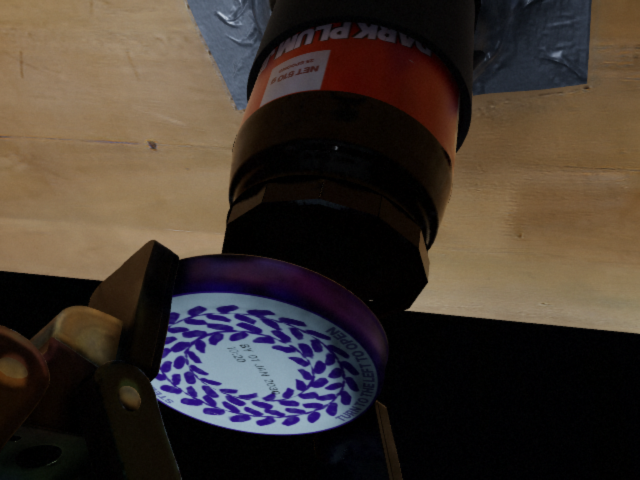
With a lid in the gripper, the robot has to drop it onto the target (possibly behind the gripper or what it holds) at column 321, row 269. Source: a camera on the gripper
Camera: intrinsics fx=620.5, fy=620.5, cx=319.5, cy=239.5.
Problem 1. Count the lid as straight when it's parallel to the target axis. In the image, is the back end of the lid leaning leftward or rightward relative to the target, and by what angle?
Rightward, 3°

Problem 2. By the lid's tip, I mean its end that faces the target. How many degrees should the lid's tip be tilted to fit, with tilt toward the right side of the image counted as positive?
3°

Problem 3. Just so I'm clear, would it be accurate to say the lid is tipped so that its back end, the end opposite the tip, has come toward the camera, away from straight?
Yes

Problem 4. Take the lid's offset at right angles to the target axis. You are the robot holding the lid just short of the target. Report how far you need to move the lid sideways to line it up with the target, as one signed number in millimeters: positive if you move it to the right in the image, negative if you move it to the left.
+12.7 mm

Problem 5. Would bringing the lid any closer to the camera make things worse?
Yes

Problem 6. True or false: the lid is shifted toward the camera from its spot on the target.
True
